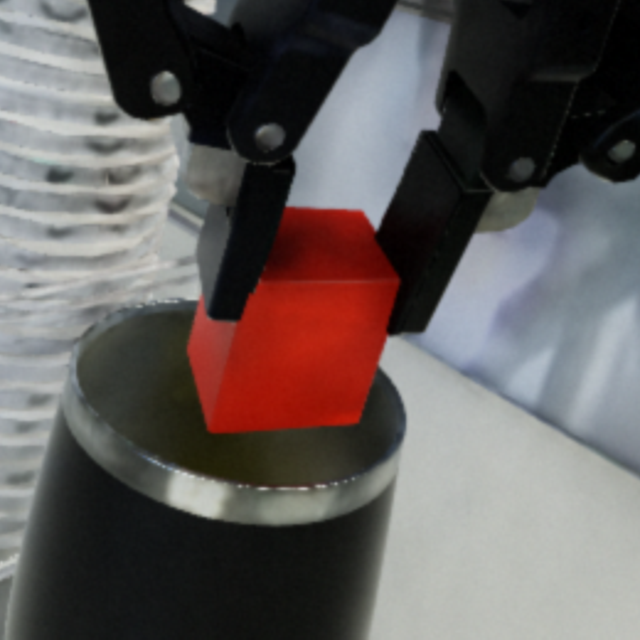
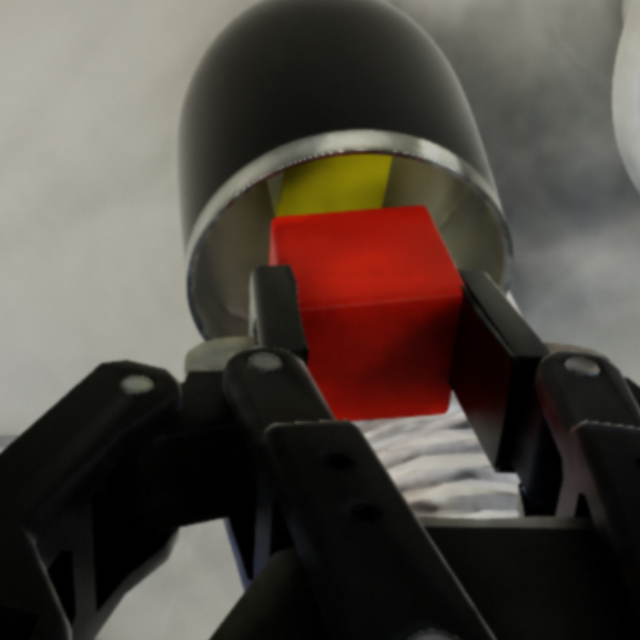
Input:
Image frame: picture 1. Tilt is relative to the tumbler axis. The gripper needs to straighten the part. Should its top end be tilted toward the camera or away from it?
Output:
away
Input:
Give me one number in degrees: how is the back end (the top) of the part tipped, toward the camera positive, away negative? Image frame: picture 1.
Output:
+3°
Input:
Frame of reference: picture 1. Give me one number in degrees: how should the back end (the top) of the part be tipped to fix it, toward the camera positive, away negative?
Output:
-3°
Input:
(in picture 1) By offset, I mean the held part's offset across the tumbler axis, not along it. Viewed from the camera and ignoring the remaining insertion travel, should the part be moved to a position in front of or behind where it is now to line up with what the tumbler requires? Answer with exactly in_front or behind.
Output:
behind
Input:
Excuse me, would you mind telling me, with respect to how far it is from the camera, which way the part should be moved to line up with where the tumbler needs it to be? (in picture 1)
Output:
Farther from the camera
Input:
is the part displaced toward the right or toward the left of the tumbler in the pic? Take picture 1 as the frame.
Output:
toward the right
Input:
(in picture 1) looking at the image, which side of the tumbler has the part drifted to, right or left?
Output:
right
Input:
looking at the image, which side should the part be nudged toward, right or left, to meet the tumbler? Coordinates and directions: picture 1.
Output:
left
